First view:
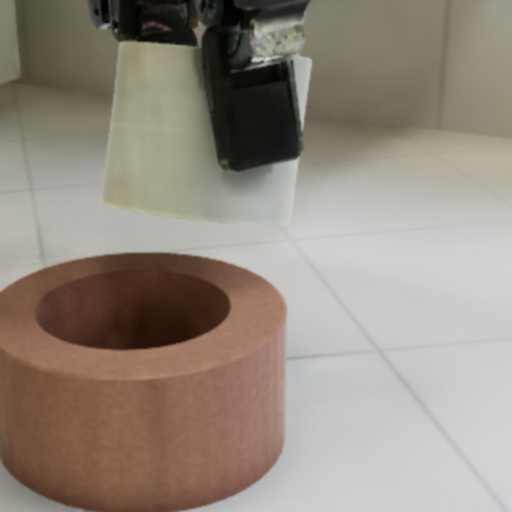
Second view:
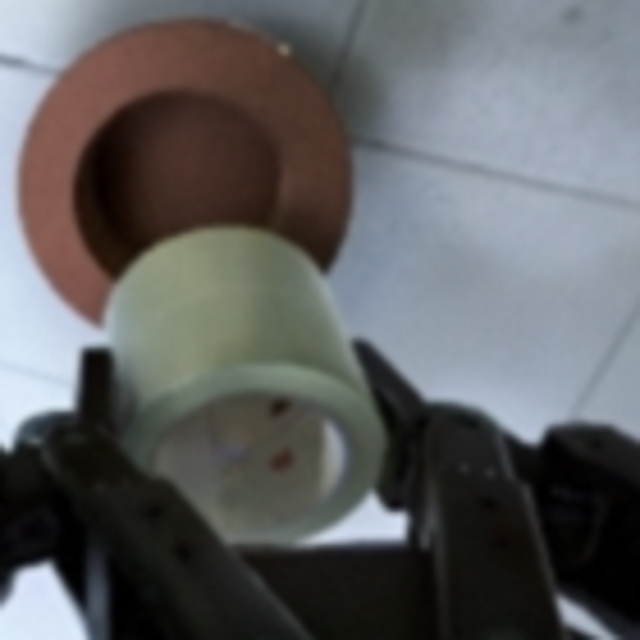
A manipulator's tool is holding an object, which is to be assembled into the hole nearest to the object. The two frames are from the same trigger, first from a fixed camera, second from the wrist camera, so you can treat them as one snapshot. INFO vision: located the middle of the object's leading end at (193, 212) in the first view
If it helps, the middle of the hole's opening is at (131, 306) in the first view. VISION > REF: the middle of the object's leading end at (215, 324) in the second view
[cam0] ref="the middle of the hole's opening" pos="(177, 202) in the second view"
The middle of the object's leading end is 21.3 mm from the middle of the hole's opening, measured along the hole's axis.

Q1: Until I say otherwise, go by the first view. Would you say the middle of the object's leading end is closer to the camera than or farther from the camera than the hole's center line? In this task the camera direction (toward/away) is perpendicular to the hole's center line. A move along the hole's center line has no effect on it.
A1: farther
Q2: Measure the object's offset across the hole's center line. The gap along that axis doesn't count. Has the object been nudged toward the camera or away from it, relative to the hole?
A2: Away from it
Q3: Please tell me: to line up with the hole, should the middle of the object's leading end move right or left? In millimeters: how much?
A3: left, 19.6 mm
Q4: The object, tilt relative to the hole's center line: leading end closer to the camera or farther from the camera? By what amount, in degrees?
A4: closer, 14.6 degrees
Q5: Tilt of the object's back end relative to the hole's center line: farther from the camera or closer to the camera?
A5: farther
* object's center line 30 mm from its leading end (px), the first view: (206, 112)
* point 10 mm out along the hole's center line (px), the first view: (129, 275)
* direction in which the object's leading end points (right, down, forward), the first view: [-0.10, 0.98, 0.17]
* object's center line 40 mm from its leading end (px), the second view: (241, 440)
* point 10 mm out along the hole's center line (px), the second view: (174, 211)
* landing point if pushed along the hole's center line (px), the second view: (217, 293)
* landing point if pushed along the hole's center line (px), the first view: (195, 277)
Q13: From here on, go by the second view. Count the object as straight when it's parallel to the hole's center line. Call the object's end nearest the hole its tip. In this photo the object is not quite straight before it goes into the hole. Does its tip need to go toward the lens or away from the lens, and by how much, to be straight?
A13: Away from the lens, 12.4°
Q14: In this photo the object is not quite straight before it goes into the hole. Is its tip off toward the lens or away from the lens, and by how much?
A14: Toward the lens, 12.4°
